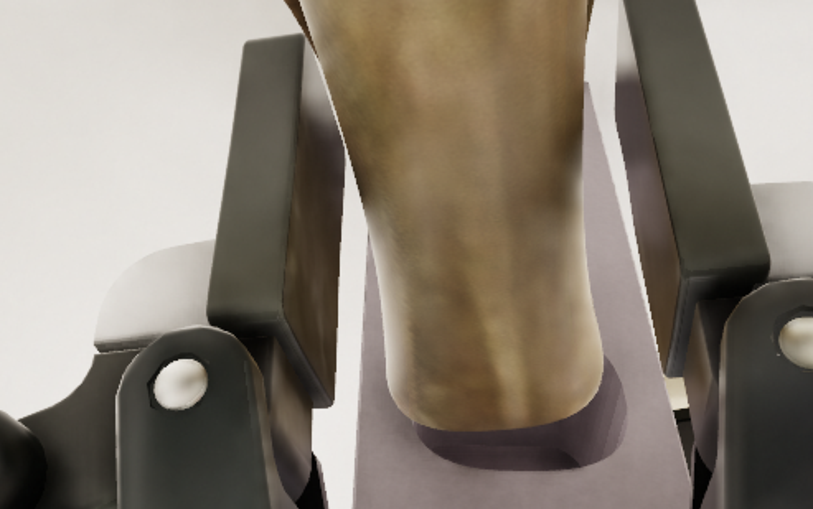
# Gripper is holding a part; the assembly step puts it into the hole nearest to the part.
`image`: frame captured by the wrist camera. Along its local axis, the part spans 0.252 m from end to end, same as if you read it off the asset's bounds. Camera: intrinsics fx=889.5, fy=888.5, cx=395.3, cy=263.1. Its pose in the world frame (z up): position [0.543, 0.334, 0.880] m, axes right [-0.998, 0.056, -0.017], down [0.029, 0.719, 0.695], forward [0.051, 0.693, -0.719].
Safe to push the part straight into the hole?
No. Tilt the part's back end 7° to the right and 11° away from the viewer, pivoting on its leading end. Move the part 4.5 mm to the right. Then push it straight in.

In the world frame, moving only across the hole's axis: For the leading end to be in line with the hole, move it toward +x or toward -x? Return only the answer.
-x

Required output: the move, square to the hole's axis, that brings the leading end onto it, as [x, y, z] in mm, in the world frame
[-4.5, 0.2, 0.3]

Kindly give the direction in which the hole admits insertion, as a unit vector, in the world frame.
[0.05, 1.00, 0.00]

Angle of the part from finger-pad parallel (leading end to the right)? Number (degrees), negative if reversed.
-1
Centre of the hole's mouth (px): (516, 395)
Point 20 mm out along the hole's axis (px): (528, 313)
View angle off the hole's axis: 38°
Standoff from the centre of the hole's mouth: 8.9 mm
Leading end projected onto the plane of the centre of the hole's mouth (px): (489, 394)
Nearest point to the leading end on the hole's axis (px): (521, 360)
